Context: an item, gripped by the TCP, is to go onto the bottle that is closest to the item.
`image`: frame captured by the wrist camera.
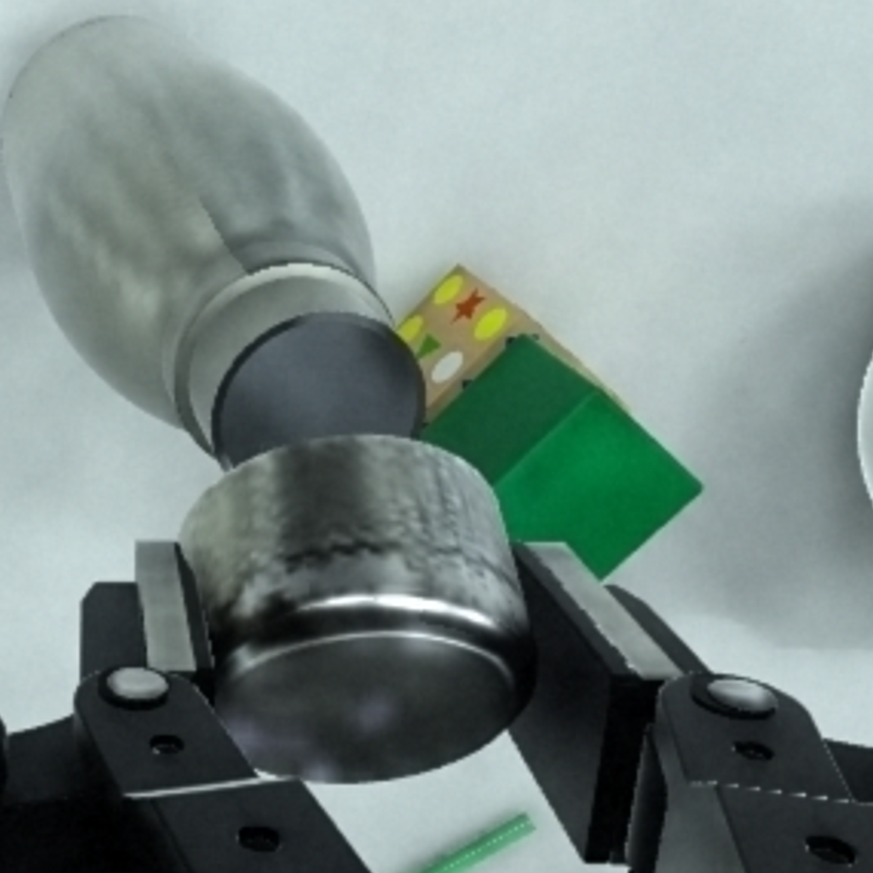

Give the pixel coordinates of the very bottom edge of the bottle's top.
(307, 515)
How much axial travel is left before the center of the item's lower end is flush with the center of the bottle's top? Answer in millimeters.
32 mm
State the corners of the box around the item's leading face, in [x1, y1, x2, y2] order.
[177, 425, 495, 621]
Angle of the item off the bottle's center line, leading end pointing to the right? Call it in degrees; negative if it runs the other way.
5
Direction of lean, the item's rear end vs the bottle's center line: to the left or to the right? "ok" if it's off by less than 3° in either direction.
Left
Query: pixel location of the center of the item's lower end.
(333, 532)
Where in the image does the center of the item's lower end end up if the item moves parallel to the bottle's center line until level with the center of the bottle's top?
(271, 436)
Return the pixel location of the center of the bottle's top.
(318, 416)
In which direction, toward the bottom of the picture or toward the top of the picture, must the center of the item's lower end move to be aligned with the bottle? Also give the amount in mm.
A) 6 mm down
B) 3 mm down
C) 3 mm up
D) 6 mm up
C
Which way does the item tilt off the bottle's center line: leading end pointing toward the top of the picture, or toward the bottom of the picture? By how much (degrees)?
24° up
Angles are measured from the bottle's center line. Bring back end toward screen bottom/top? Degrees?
Toward screen top, 24°
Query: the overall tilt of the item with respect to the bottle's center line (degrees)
25
